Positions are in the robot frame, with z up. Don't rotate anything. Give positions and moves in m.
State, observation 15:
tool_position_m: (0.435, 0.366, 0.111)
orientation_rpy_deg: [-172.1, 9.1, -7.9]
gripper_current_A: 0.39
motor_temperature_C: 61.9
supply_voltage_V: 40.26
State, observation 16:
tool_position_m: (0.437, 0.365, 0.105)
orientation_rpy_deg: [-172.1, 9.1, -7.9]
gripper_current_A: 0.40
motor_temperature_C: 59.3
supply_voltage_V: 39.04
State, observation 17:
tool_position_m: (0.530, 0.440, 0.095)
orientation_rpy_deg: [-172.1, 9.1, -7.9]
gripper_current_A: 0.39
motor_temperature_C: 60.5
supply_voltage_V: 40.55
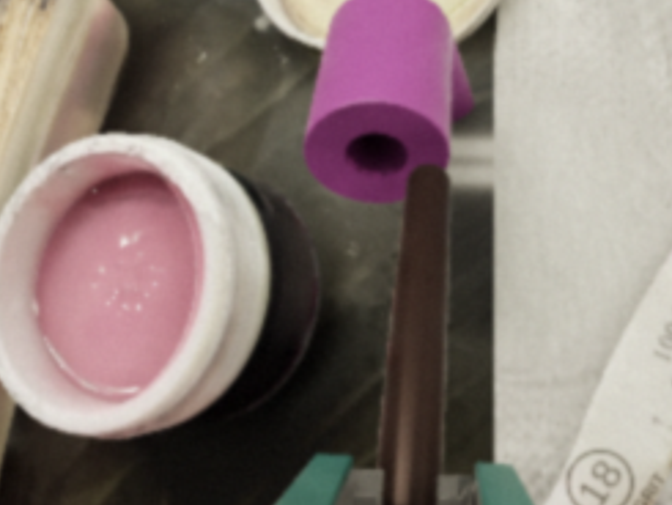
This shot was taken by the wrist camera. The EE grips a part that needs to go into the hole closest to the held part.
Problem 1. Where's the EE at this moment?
(0.530, 0.440, 0.095)
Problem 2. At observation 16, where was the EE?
(0.437, 0.365, 0.105)
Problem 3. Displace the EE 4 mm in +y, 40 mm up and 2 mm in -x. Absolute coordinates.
(0.528, 0.444, 0.135)
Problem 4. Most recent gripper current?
0.39 A
